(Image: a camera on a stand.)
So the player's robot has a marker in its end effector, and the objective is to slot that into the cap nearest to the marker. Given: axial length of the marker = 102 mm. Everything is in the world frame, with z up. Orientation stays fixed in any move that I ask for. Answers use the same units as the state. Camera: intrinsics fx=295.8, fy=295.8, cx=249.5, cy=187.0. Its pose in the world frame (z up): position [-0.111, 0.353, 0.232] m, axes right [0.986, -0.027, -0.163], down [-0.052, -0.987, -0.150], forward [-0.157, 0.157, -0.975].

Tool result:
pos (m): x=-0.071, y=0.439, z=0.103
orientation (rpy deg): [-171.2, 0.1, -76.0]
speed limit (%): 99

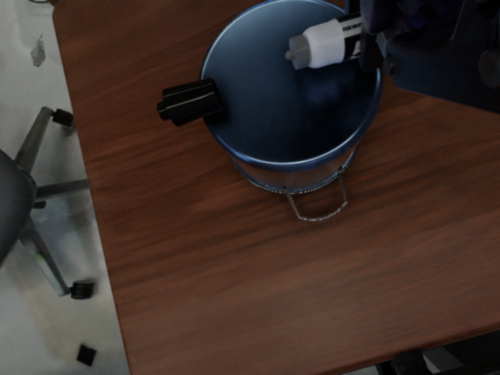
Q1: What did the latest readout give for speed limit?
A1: 99%
